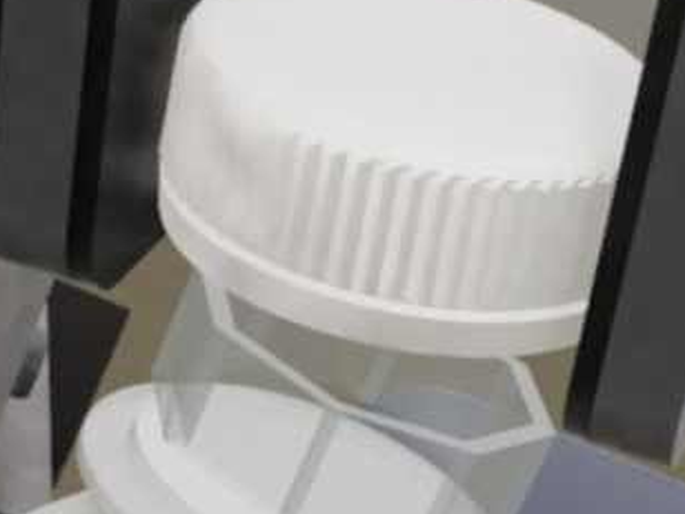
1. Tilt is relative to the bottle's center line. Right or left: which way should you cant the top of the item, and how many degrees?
Right, 11.9 degrees

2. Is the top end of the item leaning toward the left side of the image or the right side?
Left side

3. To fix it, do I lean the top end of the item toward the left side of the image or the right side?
Right side

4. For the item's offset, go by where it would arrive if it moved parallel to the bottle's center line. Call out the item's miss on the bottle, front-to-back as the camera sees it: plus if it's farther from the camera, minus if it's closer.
-2.5 mm

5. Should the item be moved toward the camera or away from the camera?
away from the camera

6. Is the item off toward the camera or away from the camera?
toward the camera

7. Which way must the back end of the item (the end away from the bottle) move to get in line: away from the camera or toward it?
Away from the camera

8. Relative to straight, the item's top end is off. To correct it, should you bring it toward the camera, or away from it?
away

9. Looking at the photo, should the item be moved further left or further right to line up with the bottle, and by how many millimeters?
Further right, 1.3 mm
